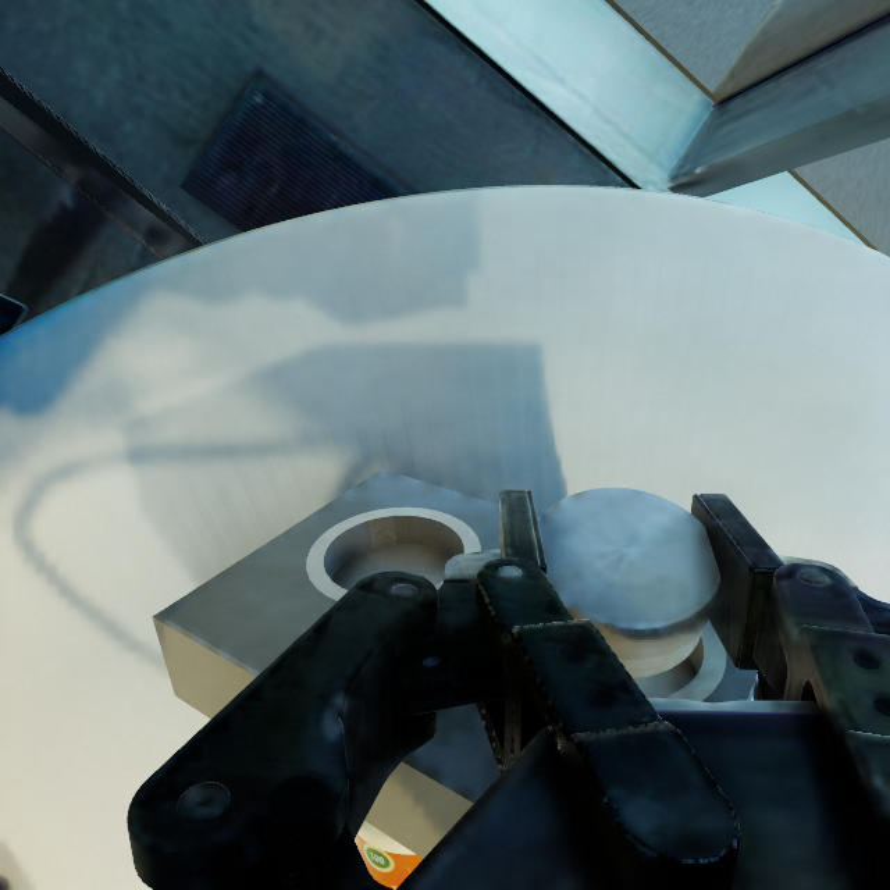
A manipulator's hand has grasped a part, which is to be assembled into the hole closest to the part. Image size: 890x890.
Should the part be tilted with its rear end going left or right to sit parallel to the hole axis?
left

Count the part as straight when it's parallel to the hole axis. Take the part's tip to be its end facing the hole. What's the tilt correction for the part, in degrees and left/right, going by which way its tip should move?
3° right

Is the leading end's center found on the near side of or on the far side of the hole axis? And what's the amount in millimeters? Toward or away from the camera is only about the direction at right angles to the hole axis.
5.3 mm to the near side

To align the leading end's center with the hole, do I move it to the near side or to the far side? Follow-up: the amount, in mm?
5.3 mm to the far side

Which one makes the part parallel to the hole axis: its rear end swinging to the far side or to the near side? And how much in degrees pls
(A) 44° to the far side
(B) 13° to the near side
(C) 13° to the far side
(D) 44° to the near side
C

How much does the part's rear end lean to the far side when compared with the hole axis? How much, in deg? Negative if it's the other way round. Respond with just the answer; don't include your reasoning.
-13

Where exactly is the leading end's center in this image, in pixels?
(615,603)

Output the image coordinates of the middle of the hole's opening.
(614,637)

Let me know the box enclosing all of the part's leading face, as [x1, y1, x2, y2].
[530, 540, 703, 678]

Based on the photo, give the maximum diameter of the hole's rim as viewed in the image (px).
176

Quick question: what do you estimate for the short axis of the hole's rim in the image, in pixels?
115

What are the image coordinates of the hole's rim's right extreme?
(703,648)

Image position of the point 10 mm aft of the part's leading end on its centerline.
(620,574)

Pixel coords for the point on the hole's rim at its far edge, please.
(617,585)

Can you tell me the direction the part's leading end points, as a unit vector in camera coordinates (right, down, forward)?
[0.05, 0.77, 0.64]

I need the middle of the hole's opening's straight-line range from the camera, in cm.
18.5 cm

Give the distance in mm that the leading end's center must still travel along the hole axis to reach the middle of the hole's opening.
14.4 mm

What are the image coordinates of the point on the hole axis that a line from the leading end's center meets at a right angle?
(617,589)

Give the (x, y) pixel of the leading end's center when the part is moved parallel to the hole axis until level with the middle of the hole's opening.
(612,652)
